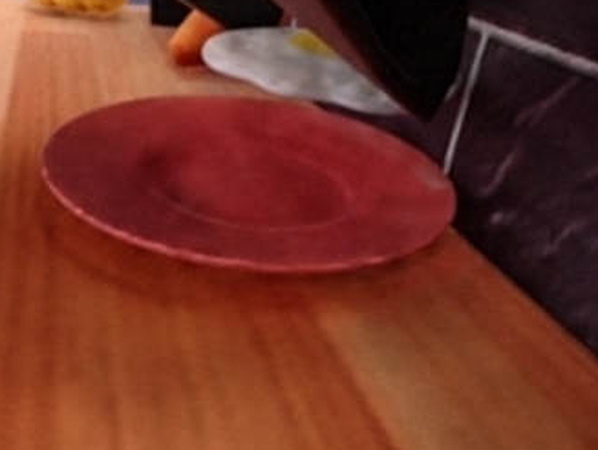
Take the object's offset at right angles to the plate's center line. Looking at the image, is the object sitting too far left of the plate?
No

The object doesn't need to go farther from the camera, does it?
No, it doesn't.
